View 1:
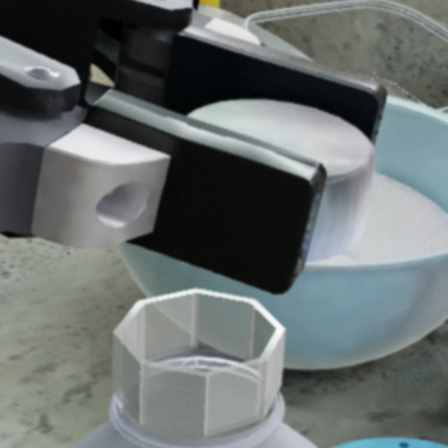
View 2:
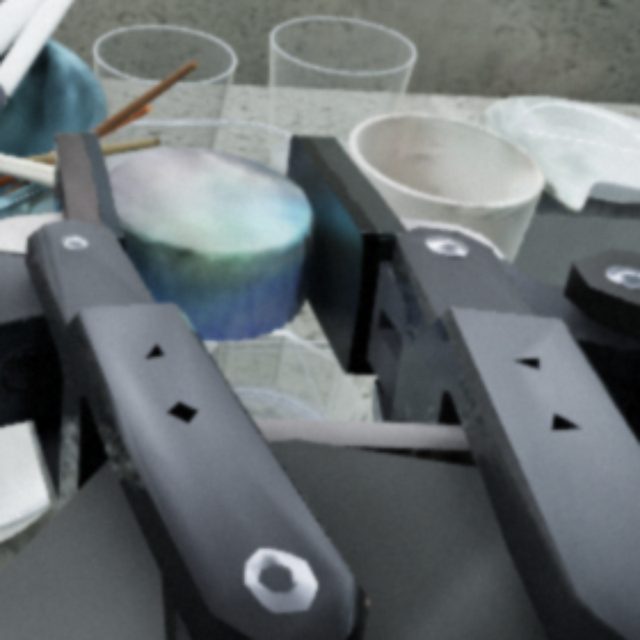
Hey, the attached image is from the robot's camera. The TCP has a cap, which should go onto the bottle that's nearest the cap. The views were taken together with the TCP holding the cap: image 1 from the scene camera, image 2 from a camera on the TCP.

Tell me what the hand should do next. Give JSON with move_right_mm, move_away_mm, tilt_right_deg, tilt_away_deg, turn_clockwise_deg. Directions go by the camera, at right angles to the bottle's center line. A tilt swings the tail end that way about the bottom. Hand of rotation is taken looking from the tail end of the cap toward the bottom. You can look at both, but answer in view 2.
{"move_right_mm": 14.5, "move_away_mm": -2.2, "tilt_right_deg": 1, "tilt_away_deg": -3, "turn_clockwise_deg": 0}
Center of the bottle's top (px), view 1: (200, 330)
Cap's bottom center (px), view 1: (267, 216)
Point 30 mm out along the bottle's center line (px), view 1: (207, 170)
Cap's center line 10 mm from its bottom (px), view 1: (273, 164)
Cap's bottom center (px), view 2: (197, 276)
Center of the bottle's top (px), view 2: (275, 385)
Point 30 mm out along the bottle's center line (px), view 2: (301, 236)
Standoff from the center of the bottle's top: 17.1 mm
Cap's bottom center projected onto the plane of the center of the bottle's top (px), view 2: (187, 356)
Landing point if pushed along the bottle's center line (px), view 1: (261, 301)
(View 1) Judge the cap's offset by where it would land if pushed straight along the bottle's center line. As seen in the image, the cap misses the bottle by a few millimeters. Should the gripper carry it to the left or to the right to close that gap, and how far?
To the left, 10.1 mm
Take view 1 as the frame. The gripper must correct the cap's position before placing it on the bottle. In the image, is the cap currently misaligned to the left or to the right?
To the right
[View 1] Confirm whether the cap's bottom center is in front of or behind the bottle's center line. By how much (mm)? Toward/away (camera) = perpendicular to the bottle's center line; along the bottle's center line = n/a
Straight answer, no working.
10.6 mm behind
